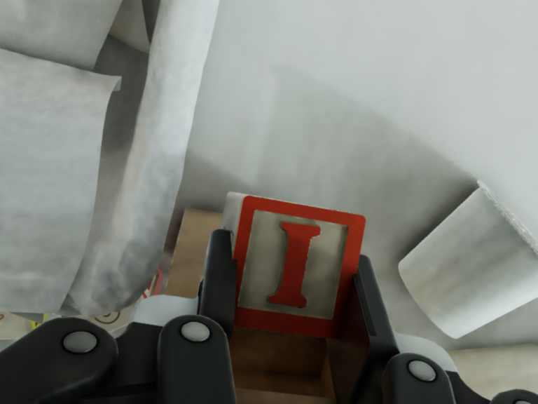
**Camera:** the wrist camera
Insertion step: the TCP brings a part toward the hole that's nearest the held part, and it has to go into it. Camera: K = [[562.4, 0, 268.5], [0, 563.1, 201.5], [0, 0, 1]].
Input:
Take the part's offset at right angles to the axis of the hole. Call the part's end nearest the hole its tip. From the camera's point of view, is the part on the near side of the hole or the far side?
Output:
The far side.
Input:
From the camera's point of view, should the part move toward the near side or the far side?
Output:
Toward the near side.
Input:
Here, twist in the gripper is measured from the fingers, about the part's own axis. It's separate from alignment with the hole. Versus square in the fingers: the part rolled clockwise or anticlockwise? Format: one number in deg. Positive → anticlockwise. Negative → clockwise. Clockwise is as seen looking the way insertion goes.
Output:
5
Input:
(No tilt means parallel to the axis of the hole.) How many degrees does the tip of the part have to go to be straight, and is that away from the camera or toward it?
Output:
18°, away from the camera
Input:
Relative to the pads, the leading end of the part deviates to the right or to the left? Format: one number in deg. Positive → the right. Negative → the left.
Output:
1
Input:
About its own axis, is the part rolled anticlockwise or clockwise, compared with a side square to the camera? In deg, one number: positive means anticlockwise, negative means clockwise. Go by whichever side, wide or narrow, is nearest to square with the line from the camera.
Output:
14
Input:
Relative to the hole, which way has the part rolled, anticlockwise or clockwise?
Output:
anticlockwise
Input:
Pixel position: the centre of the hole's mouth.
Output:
(284, 352)
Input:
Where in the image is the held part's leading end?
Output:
(270, 316)
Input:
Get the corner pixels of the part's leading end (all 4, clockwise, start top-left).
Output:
(208, 296), (309, 310), (344, 340), (220, 324)
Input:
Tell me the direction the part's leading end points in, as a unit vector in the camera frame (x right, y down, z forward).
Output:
[-0.17, 0.98, 0.01]
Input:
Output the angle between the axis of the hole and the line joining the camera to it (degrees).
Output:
57°
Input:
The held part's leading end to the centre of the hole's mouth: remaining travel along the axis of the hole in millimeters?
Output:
6.6 mm
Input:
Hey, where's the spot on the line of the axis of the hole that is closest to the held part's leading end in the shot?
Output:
(288, 330)
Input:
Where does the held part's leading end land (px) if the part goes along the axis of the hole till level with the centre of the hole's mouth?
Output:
(266, 338)
